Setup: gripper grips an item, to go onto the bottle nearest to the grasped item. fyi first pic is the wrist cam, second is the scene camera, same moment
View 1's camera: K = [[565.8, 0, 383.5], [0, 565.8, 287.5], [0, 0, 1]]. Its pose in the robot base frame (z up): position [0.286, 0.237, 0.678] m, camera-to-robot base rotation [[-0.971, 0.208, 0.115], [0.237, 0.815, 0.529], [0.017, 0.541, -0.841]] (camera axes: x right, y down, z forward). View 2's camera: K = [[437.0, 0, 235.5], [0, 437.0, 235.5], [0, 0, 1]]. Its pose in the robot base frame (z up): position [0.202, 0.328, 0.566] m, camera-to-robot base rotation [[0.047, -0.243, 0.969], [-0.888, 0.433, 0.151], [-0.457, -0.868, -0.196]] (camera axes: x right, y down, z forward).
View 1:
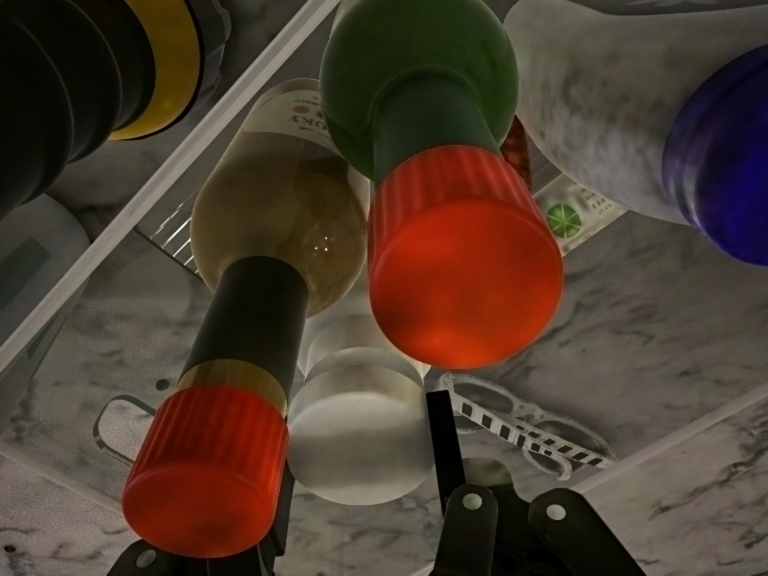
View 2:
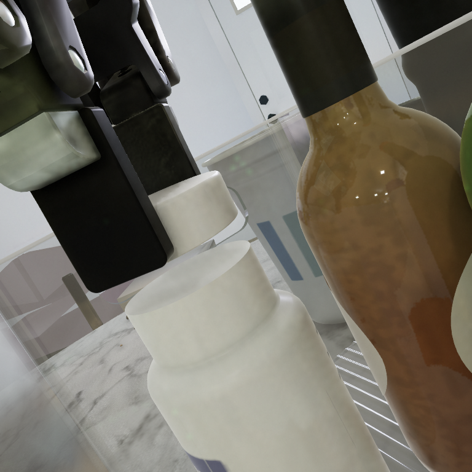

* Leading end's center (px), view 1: [361, 422]
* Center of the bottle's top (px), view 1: [363, 394]
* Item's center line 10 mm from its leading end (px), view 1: [360, 445]
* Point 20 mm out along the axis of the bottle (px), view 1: [363, 440]
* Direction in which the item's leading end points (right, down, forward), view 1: [-0.02, -0.48, 0.88]
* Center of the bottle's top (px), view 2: [187, 274]
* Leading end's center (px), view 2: [164, 245]
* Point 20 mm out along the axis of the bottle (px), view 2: [153, 213]
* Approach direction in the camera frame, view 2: [0.46, 0.87, 0.20]
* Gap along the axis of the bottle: 10.3 mm
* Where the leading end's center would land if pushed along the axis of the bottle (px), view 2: [181, 275]
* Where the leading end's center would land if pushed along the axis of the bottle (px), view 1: [361, 399]
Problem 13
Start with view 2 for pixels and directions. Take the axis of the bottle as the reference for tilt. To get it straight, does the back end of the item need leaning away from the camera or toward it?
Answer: Away from the camera
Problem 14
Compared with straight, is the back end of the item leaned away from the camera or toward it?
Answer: Toward the camera
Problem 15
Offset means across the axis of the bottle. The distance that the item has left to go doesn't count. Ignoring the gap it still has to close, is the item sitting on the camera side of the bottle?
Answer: No
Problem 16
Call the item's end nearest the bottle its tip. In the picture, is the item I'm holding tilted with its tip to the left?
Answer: Yes
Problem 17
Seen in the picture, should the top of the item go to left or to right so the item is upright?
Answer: left
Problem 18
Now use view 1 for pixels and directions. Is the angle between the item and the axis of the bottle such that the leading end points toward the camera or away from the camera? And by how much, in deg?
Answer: Away, 4 degrees
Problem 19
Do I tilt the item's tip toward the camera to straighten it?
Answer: Yes.
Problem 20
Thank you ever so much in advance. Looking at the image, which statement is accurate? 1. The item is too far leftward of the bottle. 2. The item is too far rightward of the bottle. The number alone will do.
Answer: 1
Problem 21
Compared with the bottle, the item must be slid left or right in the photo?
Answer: Right
